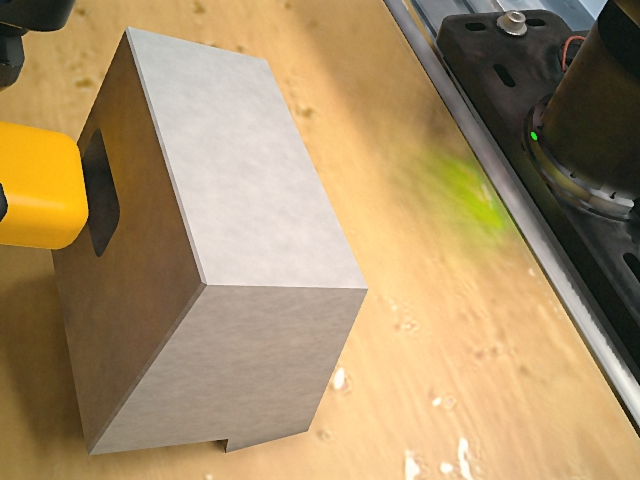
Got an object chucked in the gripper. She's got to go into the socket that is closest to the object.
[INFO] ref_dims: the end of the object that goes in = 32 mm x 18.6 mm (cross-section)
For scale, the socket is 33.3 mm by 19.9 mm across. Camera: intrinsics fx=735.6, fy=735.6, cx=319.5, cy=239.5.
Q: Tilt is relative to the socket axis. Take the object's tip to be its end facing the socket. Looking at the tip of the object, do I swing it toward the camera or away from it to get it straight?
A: Toward

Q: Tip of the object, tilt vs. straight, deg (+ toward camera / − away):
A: -2°

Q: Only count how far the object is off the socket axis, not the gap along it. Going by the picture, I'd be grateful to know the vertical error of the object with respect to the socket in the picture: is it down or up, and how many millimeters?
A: Down, 0.8 mm

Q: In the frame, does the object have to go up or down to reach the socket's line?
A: It has to go up in the frame.

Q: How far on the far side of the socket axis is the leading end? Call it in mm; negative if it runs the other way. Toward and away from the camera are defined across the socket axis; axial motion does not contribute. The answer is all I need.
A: -0.3

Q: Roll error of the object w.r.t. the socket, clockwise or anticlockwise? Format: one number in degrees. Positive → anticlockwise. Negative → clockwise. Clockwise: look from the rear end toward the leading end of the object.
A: -4

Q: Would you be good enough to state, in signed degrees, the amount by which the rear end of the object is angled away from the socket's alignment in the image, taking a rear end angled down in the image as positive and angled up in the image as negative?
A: -3°

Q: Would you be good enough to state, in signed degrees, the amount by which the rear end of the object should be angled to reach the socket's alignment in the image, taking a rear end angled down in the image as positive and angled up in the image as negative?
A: +3°

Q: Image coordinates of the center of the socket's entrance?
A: x=97, y=192

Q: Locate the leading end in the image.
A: x=78, y=193

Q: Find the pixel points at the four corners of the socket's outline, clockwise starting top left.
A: x=98, y=121, x=122, y=216, x=96, y=265, x=76, y=171

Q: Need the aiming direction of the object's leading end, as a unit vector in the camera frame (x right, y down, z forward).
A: [0.78, 0.11, 0.62]

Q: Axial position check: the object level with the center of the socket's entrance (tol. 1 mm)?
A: No

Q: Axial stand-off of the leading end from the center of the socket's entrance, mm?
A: 5.2 mm

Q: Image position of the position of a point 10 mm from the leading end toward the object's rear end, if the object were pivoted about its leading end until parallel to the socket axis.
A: x=38, y=189

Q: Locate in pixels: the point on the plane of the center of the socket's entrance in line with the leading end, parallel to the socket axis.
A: x=97, y=195
